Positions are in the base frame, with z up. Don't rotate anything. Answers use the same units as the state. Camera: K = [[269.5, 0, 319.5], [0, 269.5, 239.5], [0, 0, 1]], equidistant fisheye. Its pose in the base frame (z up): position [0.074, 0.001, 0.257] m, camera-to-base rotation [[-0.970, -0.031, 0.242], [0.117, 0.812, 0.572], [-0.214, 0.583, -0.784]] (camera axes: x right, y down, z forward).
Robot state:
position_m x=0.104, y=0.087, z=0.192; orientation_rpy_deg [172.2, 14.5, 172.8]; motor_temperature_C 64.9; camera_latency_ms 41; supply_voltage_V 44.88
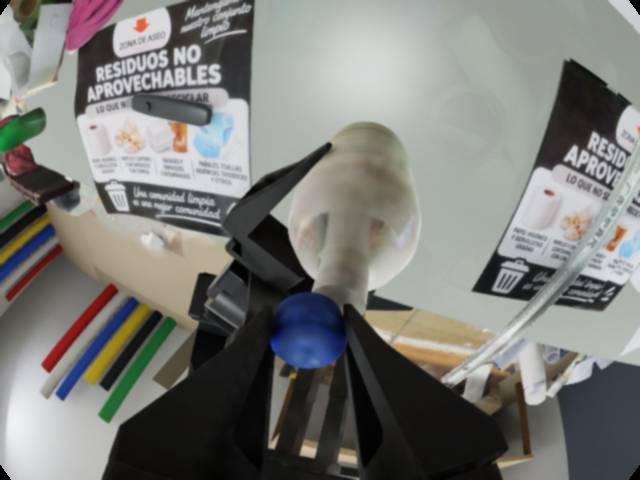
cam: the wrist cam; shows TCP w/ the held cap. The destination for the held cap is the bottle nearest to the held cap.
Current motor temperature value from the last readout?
64.9 C

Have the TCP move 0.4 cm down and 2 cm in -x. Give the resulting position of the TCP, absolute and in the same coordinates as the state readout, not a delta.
x=0.084, y=0.087, z=0.188

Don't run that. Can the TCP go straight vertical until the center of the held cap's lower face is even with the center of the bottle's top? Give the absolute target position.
x=0.104, y=0.087, z=0.183
